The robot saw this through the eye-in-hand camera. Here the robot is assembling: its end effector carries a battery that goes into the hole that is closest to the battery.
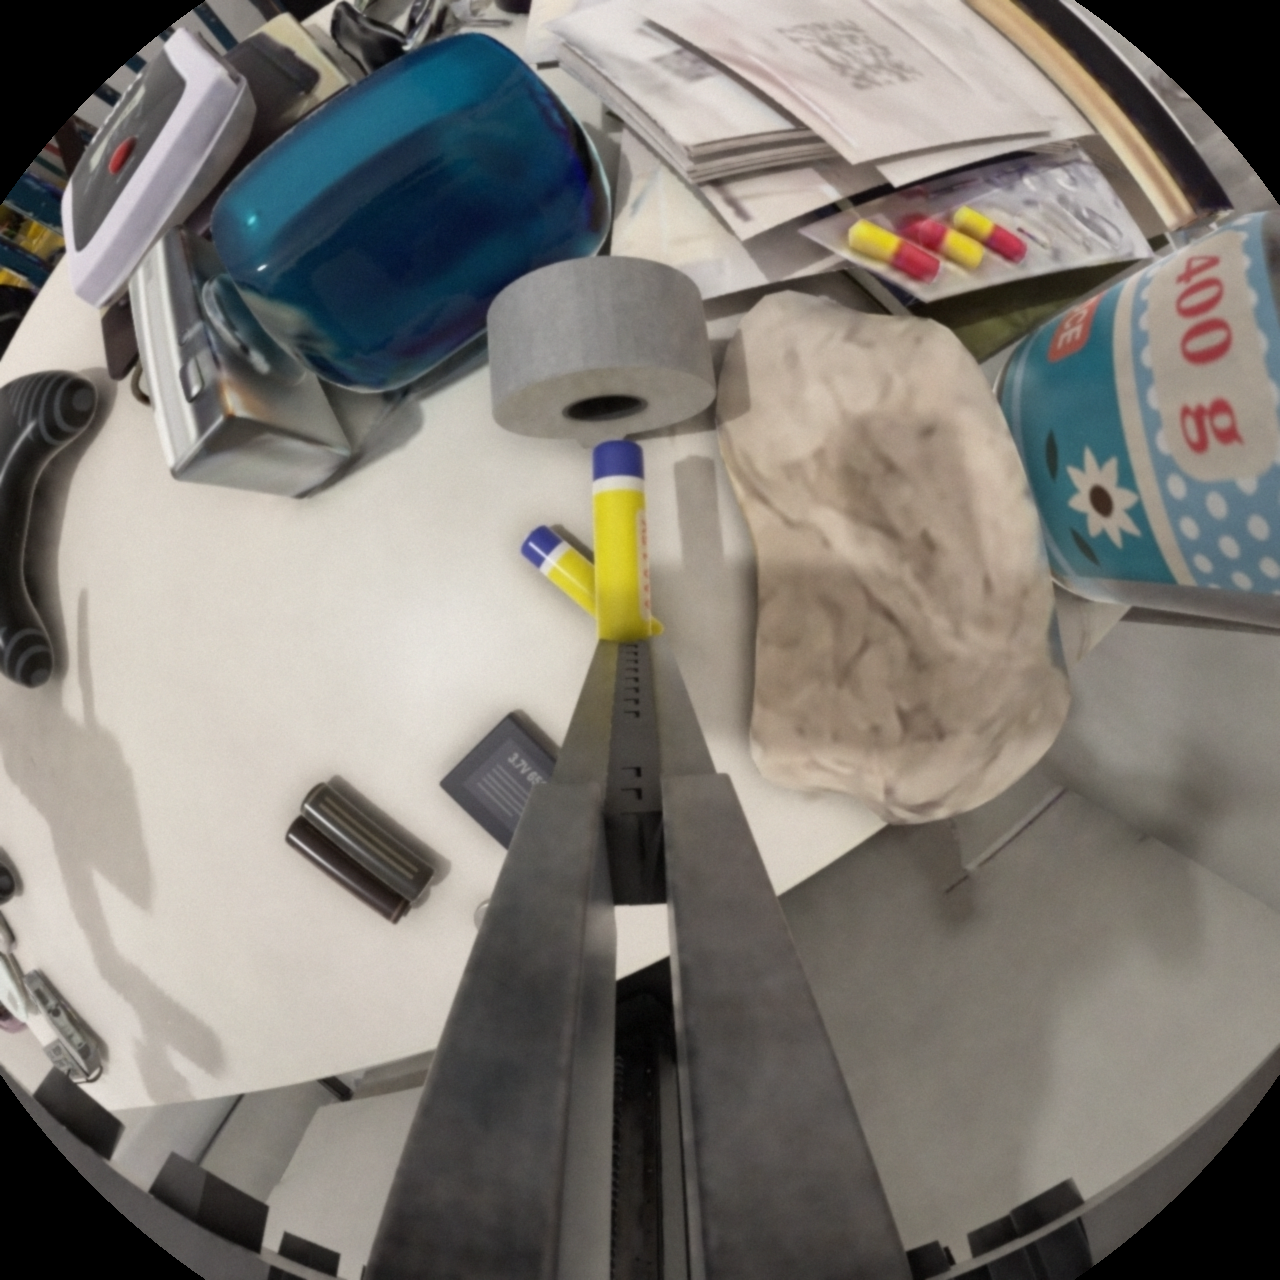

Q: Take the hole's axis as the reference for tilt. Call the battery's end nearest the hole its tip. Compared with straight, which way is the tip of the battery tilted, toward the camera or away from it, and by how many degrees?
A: Away from the camera, 7°

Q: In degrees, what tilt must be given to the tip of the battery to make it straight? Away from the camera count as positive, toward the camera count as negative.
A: -7°

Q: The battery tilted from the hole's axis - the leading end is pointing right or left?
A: right

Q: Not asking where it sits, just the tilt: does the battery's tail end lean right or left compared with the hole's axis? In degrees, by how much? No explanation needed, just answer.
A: left, 4°

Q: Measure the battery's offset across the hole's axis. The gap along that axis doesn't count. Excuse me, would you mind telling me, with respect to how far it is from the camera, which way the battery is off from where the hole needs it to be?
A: Too near the camera
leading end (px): [617, 441]
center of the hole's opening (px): [604, 408]
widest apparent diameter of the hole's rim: 76 px
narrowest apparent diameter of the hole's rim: 23 px
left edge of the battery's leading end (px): [594, 442]
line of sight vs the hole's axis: 72°
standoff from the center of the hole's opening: 9.0 mm
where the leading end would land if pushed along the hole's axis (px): [612, 400]
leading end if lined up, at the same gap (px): [609, 448]
